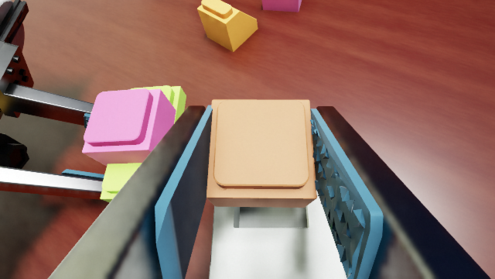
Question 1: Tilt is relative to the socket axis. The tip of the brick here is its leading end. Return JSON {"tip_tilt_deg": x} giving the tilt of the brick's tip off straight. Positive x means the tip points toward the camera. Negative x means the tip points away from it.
{"tip_tilt_deg": -6.9}
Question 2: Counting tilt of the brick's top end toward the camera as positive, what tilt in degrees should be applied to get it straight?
-6.9°
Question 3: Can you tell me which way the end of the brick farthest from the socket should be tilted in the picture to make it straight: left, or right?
Left
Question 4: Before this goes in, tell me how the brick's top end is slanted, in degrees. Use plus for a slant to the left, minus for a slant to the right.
-5.9°
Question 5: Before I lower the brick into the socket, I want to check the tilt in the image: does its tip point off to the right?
No
